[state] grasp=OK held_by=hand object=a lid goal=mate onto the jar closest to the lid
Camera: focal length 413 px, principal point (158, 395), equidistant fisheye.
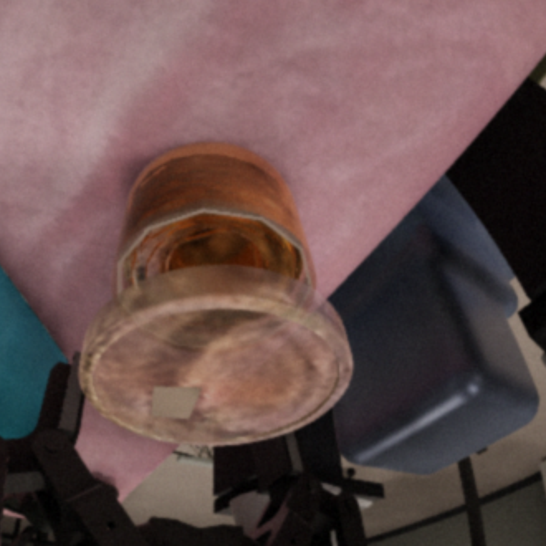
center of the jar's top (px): (213, 291)
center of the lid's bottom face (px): (215, 364)
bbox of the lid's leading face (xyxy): [82, 264, 346, 423]
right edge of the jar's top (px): (310, 290)
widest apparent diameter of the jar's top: 193 px
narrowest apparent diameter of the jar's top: 137 px
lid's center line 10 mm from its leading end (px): (216, 389)
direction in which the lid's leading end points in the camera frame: [0.04, -0.86, 0.50]
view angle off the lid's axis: 55 degrees
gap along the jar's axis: 41.0 mm
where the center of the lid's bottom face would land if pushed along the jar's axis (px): (212, 279)
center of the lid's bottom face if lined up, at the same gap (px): (216, 375)
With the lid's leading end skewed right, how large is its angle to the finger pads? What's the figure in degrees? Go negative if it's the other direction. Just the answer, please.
0
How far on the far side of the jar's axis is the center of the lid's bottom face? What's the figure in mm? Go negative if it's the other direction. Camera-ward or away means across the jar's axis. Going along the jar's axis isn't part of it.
-6.8
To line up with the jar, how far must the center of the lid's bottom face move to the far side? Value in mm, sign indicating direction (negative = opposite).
6.8
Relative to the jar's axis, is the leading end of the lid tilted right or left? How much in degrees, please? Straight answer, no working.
1 degree left
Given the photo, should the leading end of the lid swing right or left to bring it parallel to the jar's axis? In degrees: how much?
1 degree right
